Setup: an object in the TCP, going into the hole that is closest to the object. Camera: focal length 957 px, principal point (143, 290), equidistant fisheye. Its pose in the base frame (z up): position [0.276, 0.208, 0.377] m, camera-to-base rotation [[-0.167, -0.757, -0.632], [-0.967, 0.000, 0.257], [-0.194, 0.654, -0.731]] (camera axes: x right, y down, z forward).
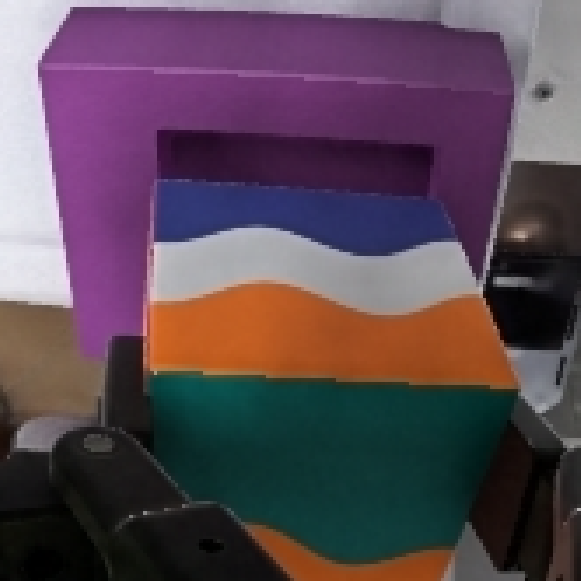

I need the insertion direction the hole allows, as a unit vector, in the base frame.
[0.00, 0.00, -1.00]
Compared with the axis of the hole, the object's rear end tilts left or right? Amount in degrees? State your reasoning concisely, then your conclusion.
Leading end at (282, 305)
50 mm back along its center line: (306, 481)
If it were straight, that would be at (254, 499)
The difference has a component of 48.7 px right
At about 5.89 px/mm, that's 48.7 / 5.89 = 8.3 mm
Its rear end leans asin(8.3 / 50) = 10° that way, so its leading end points left
Answer: Right, 10°
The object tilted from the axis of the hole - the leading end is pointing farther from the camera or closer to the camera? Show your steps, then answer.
Leading end at (282, 305)
50 mm back along its center line: (306, 481)
If it were straight, that would be at (254, 499)
The difference has a component of 19.8 px closer to the camera
At about 3.54 px/mm, that's 19.8 / 3.54 = 5.6 mm
Its rear end leans asin(5.6 / 50) = 6° that way, so its leading end points farther from the camera
Answer: Farther
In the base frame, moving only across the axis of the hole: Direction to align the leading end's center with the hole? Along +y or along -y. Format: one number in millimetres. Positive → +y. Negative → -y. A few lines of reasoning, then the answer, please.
Move right ≈ 1.3 mm, along [-0.17, -0.99, 0.00]
Move farther from the camera ≈ 7.0 mm, along [-0.99, 0.17, 0.00]
y: 1.3 × -0.99 + 7.0 × 0.17 = -0.1 mm
Answer: -0.1
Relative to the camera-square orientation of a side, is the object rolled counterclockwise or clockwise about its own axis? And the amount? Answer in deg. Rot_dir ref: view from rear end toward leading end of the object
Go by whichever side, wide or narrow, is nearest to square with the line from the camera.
Clockwise, 15°
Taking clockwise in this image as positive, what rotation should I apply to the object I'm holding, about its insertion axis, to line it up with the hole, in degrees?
-6°
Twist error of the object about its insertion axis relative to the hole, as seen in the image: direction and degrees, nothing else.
clockwise 6°
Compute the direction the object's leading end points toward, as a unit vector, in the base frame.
[-0.08, 0.18, -0.98]
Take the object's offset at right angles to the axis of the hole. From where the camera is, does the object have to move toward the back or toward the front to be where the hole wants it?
back
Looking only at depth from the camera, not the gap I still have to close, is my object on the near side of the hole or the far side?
It's on the near side.
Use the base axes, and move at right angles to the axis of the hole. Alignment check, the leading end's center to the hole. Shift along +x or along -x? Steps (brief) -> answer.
Move right ≈ 1.3 mm, along [-0.17, -0.99, 0.00]
Move farther from the camera ≈ 7.0 mm, along [-0.99, 0.17, 0.00]
x: 1.3 × -0.17 + 7.0 × -0.99 = -7.2 mm
Answer: -x
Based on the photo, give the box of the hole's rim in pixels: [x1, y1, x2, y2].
[155, 128, 444, 355]
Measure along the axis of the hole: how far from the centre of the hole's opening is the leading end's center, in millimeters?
27.4 mm
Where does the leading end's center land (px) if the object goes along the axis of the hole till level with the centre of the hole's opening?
(292, 225)
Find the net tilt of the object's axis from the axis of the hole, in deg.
12°
